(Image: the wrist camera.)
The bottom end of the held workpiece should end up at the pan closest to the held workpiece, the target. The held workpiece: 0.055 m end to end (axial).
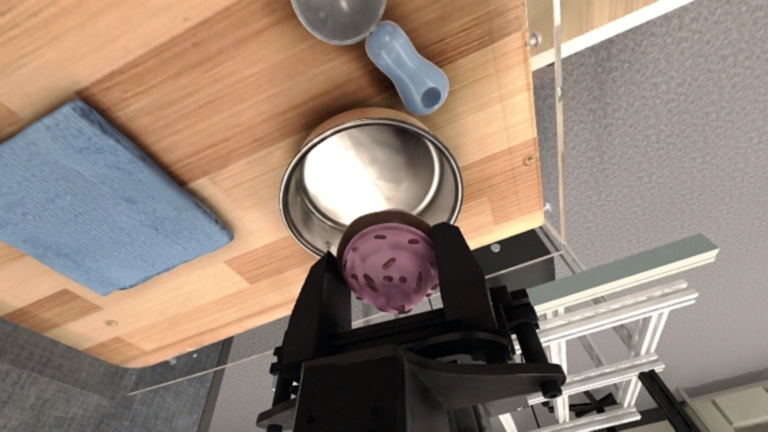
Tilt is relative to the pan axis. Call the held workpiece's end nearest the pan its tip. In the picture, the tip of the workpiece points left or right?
right
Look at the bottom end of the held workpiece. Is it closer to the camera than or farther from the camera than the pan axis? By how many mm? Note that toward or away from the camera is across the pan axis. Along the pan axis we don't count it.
12 mm farther
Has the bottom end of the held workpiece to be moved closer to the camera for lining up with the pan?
Yes
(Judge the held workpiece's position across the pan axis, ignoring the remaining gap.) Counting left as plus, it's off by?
-8 mm
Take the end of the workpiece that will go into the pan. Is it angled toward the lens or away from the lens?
Away from the lens
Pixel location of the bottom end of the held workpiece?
[394, 232]
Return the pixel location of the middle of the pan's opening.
[375, 206]
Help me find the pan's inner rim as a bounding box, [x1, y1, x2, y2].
[288, 125, 457, 263]
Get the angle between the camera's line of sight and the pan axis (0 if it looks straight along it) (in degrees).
39
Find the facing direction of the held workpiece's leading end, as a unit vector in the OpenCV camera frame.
[0.09, -0.45, 0.89]
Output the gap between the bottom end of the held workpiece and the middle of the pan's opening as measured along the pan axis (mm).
10
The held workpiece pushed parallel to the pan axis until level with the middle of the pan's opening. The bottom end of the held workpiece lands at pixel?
[392, 220]
